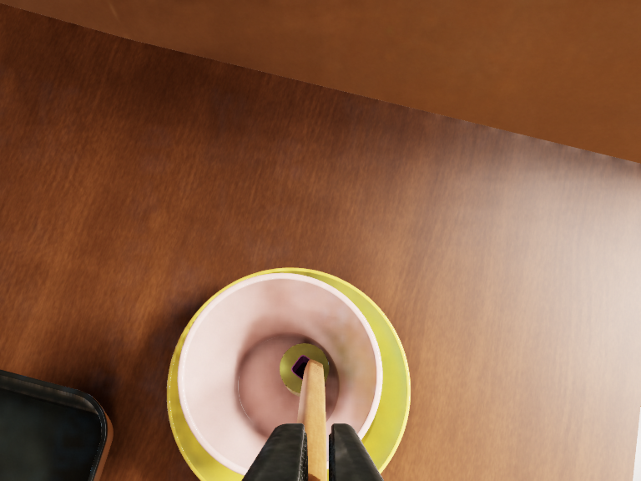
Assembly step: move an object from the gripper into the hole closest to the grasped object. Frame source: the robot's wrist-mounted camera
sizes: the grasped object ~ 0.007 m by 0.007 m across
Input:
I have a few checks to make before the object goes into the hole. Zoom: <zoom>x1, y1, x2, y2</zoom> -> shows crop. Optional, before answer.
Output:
<zoom>270, 340, 370, 440</zoom>
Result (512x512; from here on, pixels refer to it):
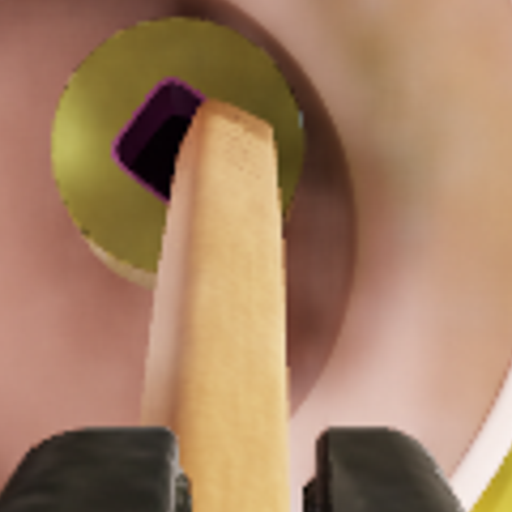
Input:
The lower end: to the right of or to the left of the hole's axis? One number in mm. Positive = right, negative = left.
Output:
4
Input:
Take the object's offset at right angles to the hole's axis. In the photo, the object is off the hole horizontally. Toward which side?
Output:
The right side
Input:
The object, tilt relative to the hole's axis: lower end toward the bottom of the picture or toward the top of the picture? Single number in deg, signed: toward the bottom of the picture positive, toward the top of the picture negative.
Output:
-11
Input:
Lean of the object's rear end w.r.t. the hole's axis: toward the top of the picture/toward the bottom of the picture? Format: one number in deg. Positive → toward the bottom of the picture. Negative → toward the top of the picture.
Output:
11
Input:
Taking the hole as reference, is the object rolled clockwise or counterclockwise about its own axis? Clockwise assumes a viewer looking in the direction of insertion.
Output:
Counterclockwise
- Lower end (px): [225, 146]
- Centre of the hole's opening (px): [177, 144]
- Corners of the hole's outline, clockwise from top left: [168, 74], [246, 134], [186, 214], [108, 153]
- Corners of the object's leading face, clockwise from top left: [204, 92], [278, 124], [246, 200], [172, 167]
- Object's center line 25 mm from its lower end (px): [223, 179]
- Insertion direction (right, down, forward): [-0.01, 0.28, 0.96]
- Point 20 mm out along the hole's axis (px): [174, 121]
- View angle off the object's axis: 6°
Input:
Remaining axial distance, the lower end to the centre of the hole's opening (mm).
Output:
Can't tell exactly from nearly end-on: probably 0 to 22 mm. A side view would settle it.
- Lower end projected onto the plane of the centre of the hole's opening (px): [225, 147]
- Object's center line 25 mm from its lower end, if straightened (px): [224, 117]
